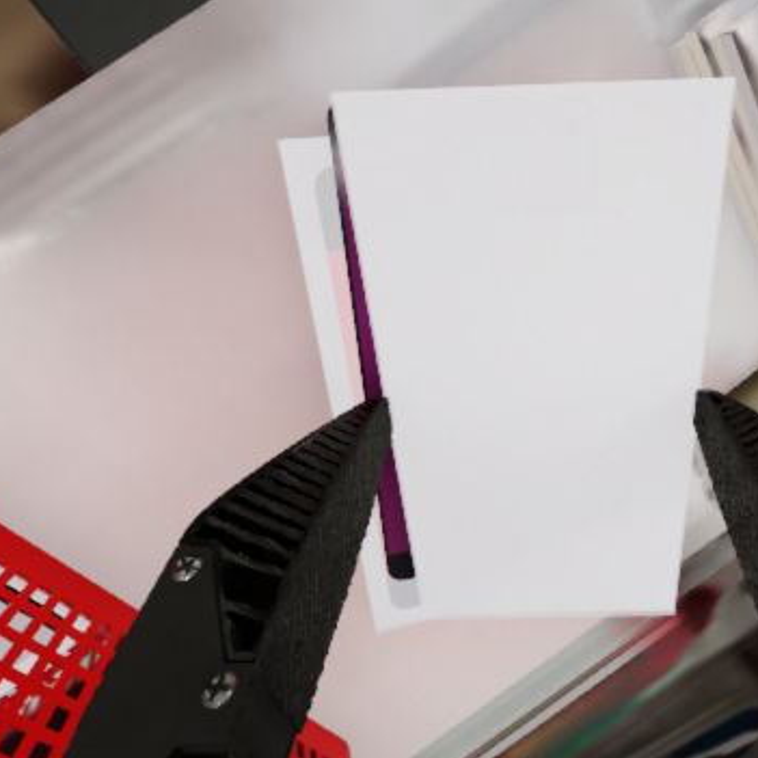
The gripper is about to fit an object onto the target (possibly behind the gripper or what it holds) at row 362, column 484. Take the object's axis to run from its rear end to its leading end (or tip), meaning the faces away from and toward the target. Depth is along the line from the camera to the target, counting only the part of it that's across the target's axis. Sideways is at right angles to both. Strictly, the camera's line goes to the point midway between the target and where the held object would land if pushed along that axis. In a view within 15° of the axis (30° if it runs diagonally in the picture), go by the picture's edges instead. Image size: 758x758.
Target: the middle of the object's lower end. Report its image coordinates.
[541, 409]
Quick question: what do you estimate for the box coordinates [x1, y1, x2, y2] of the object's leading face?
[332, 76, 733, 613]
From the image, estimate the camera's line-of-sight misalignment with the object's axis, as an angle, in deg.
38°
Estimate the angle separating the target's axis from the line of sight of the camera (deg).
28°
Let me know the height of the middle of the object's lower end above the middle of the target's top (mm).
21.9 mm
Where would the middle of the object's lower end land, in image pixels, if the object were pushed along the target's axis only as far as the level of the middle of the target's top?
[523, 373]
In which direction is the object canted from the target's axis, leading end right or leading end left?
Right
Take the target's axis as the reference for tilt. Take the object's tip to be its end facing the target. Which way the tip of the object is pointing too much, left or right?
It points too much to the right.
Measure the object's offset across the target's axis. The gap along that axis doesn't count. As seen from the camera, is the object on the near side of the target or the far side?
far
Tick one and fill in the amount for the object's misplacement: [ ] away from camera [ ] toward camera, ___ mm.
Away from camera, 9.7 mm
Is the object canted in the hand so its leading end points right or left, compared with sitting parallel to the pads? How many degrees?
Unclear from this view: probably between 46° left and 22° right. I'd look again from closer, or from another side.
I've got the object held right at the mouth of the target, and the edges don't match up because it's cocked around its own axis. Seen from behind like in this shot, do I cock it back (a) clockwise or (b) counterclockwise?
a
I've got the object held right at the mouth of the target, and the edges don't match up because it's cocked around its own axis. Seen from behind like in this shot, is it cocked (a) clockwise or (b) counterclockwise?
b
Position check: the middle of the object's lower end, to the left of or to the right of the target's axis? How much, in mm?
Right, 10.1 mm
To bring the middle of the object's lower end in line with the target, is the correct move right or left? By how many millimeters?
Left, 10.1 mm
